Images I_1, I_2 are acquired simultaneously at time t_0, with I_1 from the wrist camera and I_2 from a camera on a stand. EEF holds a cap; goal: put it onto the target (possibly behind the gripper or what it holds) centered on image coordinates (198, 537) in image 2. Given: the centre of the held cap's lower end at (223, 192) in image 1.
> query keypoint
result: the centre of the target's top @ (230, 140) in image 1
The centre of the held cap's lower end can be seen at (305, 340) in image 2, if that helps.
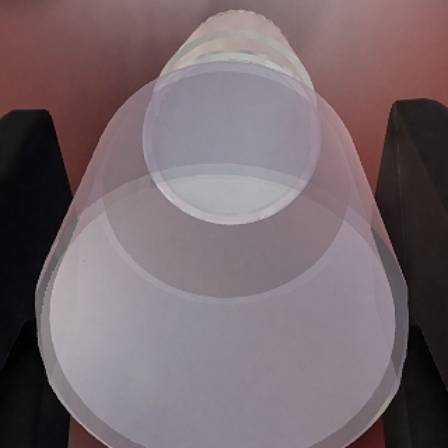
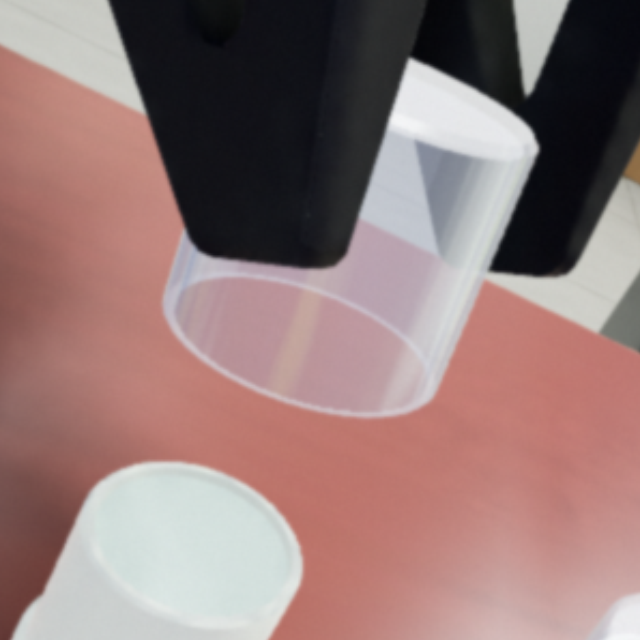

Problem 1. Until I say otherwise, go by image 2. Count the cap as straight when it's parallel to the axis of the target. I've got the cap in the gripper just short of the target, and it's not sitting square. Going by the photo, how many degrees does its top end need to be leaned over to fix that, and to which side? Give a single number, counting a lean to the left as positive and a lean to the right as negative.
-7°

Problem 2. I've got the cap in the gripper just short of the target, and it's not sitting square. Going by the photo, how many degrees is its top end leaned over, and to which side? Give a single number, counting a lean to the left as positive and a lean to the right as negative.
7°

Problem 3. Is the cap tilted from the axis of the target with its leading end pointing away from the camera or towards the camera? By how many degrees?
6° towards

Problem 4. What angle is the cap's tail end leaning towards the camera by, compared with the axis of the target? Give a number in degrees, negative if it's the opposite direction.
-6

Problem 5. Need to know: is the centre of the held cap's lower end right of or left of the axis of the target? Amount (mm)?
0.4 mm right

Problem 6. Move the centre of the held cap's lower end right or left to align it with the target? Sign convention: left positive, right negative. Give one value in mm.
0.4
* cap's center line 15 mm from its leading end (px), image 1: (220, 271)
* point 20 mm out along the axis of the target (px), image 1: (227, 179)
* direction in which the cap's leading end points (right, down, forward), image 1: [0.10, -0.43, 0.89]
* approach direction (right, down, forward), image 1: [0.12, -0.29, 0.95]
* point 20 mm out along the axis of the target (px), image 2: (274, 389)
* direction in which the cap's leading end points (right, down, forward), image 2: [-0.40, 0.84, 0.37]
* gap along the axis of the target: 26.3 mm
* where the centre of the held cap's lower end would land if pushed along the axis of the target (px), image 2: (201, 539)
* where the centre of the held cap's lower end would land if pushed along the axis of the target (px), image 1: (228, 137)

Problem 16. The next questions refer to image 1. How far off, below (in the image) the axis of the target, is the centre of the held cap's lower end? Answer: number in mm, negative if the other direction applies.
-0.3

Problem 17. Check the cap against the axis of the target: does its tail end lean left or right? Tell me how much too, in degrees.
1° right
